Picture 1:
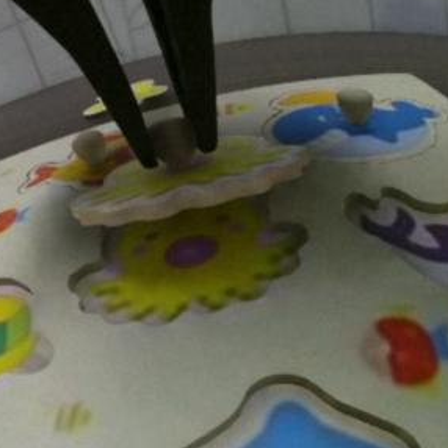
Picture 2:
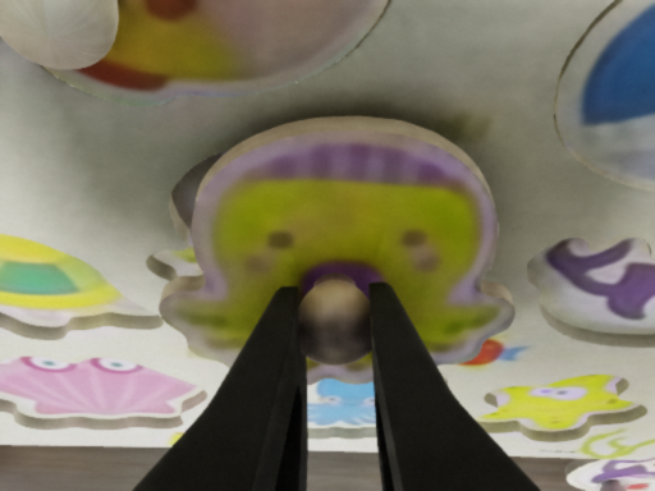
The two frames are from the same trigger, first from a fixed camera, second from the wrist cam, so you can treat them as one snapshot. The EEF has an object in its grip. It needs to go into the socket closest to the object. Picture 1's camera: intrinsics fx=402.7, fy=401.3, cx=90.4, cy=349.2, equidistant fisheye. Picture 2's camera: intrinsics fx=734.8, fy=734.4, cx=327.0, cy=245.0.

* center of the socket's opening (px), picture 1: (183, 240)
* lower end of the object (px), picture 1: (187, 177)
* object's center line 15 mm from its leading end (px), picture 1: (170, 122)
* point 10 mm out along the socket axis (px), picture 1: (173, 208)
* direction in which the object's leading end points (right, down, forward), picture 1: [0.35, 0.76, 0.55]
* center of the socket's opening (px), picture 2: (309, 250)
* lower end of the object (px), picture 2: (339, 272)
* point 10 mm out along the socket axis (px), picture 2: (308, 297)
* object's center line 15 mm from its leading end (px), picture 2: (341, 343)
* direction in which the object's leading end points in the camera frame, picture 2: [-0.01, -0.68, 0.73]
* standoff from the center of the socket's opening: 11.3 mm
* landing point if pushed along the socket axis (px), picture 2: (338, 216)
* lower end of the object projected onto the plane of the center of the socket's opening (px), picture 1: (197, 212)
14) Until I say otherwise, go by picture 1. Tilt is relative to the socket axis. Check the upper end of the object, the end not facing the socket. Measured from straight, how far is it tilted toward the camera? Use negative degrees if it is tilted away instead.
-14°
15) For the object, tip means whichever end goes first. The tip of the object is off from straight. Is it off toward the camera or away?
toward
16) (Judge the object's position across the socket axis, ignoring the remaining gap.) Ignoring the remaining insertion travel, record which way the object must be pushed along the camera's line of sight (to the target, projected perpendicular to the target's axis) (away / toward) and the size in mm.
Toward, 10.6 mm
